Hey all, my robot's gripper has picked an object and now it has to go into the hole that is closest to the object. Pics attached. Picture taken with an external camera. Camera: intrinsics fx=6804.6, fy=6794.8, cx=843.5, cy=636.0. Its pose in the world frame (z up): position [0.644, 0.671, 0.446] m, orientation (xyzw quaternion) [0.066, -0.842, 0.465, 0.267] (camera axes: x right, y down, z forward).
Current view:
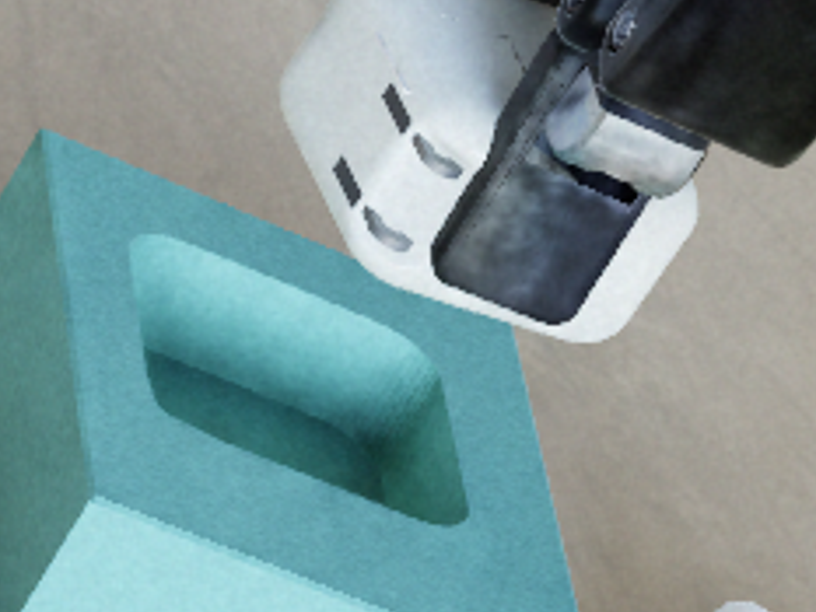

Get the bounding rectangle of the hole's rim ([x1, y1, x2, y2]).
[123, 216, 476, 543]

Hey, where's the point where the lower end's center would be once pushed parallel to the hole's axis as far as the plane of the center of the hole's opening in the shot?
[336, 381]

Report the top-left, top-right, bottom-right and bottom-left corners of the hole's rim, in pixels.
[123, 216], [433, 345], [476, 543], [152, 413]

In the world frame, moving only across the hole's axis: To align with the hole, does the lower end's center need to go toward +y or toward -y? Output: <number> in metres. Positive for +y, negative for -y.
0.004

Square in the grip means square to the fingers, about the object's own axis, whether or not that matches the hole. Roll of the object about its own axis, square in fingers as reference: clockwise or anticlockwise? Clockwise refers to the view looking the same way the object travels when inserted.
anticlockwise

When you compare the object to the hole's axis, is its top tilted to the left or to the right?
right

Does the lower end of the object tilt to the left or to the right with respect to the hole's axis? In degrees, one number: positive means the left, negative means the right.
2

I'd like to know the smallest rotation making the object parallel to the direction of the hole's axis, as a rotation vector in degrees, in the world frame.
[1, 2, 0]

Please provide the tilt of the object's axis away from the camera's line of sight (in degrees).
66

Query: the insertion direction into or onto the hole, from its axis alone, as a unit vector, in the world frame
[0.00, 0.00, -1.00]

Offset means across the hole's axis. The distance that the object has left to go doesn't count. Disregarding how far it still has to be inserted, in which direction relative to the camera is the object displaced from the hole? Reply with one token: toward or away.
away

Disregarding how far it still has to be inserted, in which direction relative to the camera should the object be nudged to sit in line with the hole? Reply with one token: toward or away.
toward

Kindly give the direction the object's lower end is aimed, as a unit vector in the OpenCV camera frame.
[-0.54, 0.73, 0.42]

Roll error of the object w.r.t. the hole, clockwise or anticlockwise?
anticlockwise

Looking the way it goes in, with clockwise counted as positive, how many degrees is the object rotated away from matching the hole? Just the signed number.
-14

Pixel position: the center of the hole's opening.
[297, 378]

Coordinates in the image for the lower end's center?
[431, 229]

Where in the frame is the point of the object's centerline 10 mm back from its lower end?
[470, 173]
